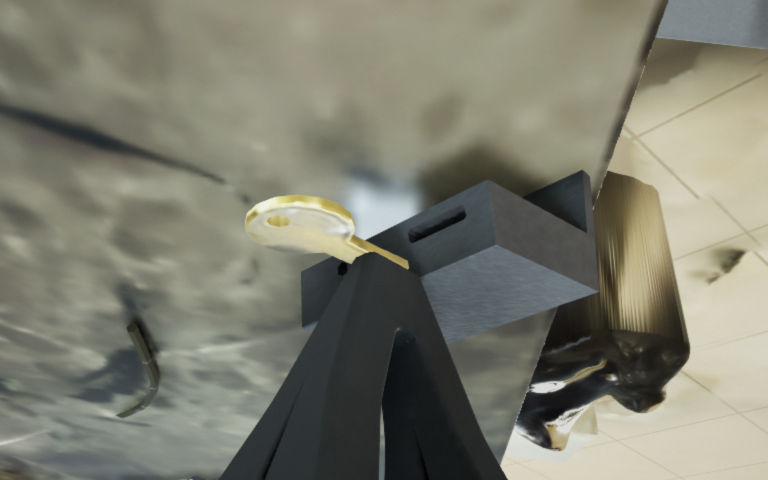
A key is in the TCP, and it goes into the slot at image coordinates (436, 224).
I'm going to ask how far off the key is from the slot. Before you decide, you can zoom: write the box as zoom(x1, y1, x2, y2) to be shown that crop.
zoom(170, 100, 540, 470)
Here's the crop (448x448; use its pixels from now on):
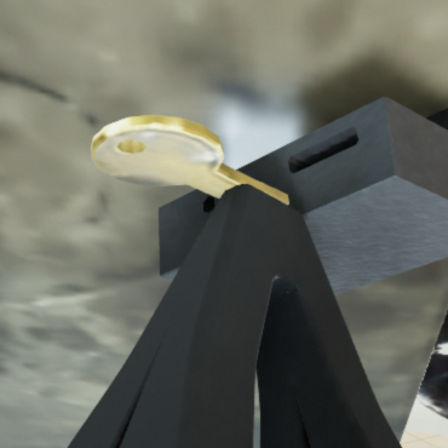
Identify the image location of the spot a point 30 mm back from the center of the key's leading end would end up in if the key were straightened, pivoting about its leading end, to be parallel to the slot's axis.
(130, 153)
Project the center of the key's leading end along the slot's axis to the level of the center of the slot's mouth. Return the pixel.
(297, 213)
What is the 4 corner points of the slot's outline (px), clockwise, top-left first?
(287, 157), (356, 124), (359, 143), (289, 175)
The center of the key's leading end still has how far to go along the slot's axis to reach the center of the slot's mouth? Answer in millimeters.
5.1 mm
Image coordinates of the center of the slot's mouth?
(322, 150)
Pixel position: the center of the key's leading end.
(276, 206)
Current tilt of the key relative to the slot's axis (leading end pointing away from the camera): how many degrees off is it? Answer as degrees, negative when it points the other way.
-1
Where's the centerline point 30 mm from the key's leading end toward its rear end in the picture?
(132, 142)
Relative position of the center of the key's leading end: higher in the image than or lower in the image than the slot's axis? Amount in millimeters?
lower, 11.3 mm
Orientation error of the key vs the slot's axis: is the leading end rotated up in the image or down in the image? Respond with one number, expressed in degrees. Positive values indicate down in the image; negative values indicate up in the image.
3
